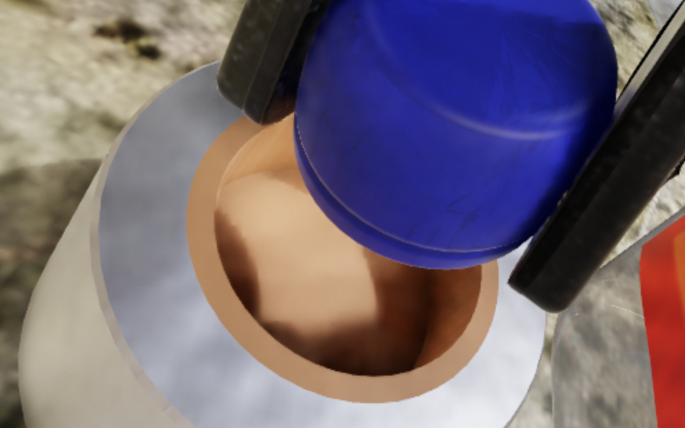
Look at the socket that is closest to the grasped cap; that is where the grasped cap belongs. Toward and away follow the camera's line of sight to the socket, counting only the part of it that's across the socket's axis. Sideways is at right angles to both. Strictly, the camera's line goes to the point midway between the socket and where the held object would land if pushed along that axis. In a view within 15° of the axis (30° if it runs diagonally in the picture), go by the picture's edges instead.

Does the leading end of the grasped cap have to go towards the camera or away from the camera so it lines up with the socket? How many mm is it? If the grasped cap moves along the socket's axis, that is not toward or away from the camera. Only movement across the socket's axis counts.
Towards, 1.9 mm
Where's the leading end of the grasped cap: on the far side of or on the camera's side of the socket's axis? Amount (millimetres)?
Far side, 1.9 mm
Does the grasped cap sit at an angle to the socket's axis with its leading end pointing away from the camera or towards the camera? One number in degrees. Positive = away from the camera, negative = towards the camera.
+11
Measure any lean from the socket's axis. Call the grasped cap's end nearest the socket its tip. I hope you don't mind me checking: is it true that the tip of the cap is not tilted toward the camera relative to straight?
Yes
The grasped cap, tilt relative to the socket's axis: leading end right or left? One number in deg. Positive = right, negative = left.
+10
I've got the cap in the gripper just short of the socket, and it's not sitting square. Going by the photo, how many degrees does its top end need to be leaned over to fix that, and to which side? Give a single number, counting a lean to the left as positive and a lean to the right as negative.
-10°
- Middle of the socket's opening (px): (362, 231)
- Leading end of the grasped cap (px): (429, 152)
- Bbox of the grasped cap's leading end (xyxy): [292, 53, 548, 275]
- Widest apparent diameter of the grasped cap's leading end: 265 px
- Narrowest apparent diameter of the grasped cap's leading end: 212 px
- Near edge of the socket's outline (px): (267, 332)
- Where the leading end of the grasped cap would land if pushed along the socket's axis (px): (366, 218)
